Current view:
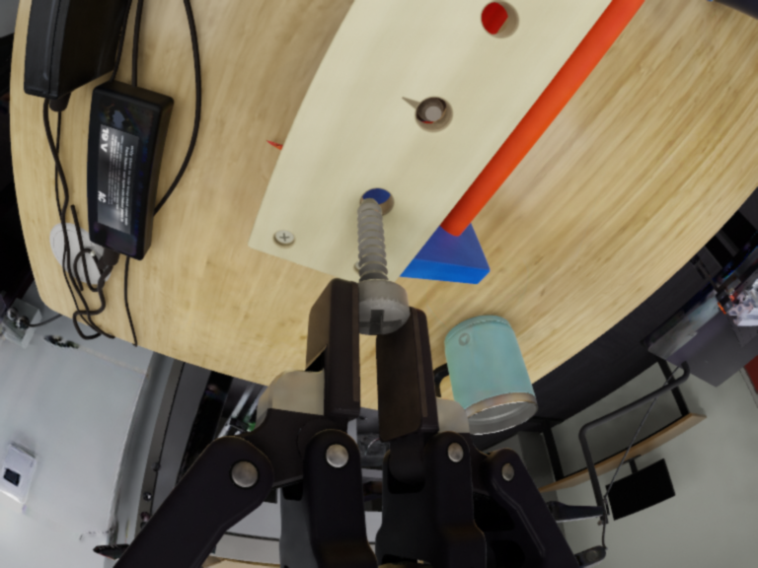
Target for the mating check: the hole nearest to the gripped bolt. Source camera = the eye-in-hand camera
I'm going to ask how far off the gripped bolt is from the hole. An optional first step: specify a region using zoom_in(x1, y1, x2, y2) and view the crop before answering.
zoom_in(300, 130, 430, 260)
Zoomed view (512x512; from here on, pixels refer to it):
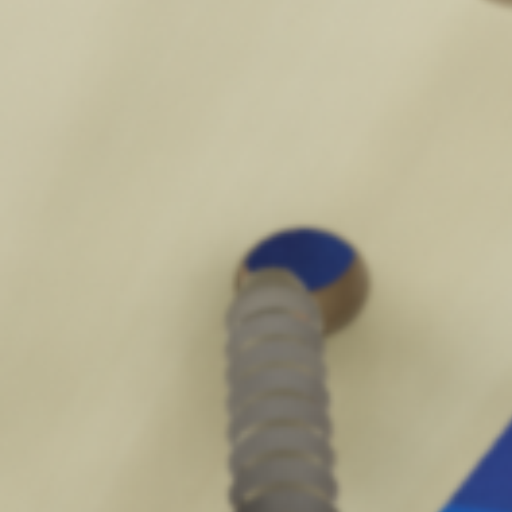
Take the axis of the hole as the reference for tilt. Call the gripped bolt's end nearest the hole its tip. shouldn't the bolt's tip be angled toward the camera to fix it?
no
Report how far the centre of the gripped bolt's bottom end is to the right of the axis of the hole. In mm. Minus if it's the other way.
-3.0
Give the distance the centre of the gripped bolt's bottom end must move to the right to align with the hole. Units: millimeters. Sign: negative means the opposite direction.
3.0
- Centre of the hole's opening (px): (302, 285)
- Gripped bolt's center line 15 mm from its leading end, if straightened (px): (276, 381)
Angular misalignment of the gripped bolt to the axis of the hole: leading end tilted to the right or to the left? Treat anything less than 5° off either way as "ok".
ok
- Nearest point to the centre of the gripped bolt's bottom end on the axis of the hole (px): (303, 301)
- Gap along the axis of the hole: 2.8 mm
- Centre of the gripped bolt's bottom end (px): (271, 289)
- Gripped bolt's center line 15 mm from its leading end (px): (278, 403)
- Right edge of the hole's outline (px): (365, 281)
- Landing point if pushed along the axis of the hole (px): (270, 273)
